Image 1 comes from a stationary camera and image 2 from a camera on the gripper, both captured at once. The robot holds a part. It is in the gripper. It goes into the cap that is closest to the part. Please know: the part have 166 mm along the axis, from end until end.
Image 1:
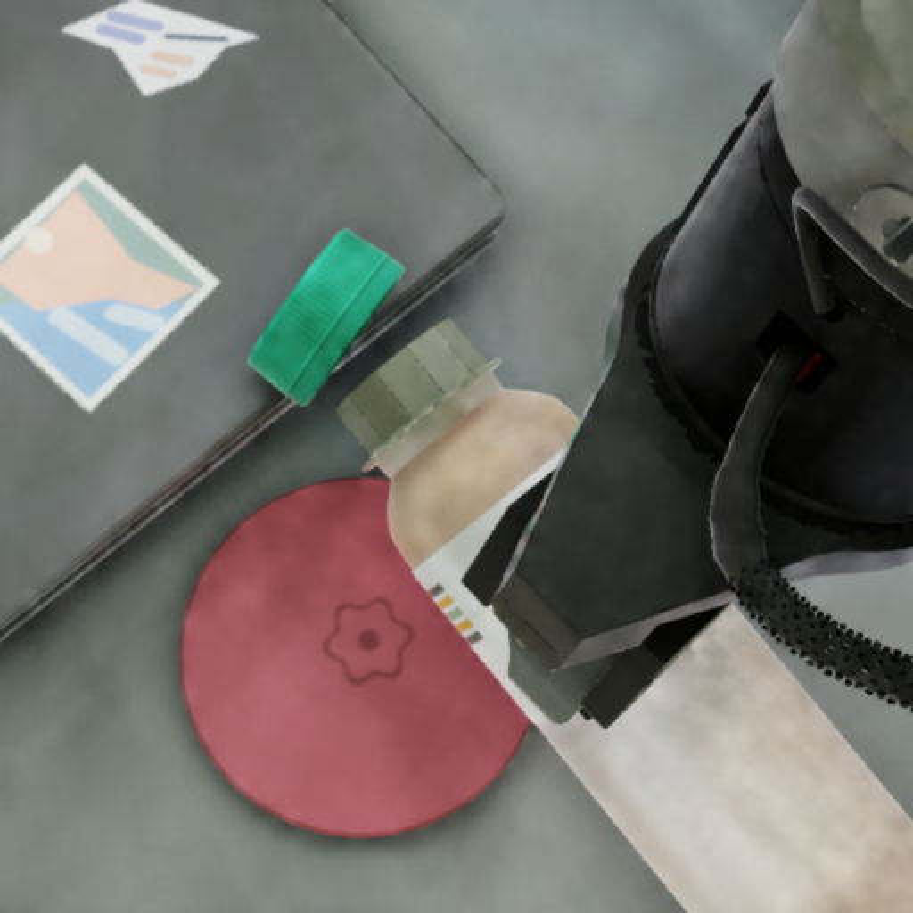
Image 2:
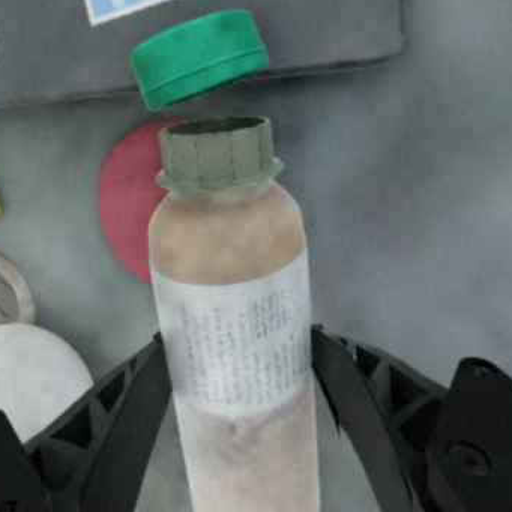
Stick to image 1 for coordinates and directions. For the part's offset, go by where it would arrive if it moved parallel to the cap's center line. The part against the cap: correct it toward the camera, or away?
away
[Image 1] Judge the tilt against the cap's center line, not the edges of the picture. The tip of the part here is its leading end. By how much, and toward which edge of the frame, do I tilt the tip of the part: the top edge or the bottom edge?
15° toward the bottom edge
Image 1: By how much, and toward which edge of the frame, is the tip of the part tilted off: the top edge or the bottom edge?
15° toward the top edge
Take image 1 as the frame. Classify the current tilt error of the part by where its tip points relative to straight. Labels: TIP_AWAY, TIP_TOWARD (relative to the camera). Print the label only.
TIP_AWAY
